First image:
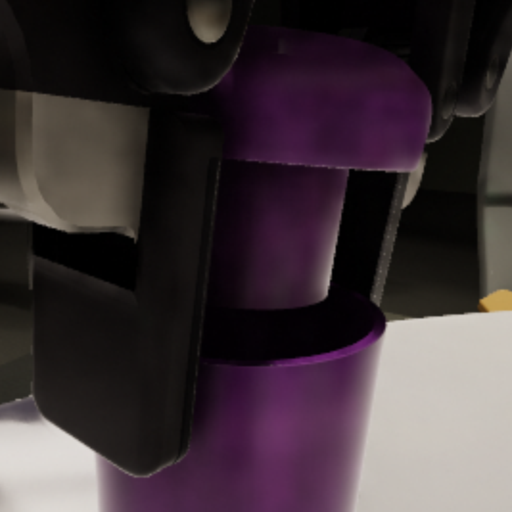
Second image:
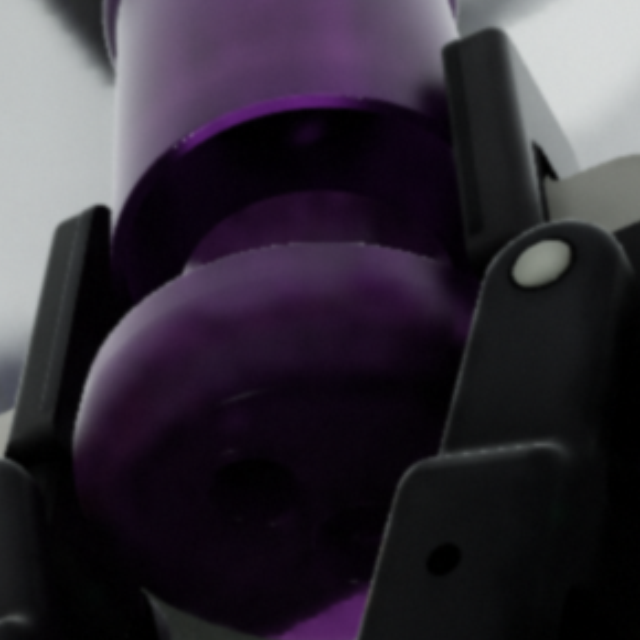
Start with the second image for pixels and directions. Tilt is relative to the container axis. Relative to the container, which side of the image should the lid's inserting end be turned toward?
Left

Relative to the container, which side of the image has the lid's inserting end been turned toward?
Right

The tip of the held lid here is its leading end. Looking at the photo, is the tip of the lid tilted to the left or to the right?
To the right.

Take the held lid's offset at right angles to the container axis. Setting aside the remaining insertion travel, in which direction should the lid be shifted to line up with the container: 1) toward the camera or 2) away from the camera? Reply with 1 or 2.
1

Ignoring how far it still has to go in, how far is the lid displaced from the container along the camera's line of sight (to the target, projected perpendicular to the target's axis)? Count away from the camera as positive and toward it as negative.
+2.3 mm

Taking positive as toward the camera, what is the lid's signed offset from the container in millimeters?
-2.3 mm
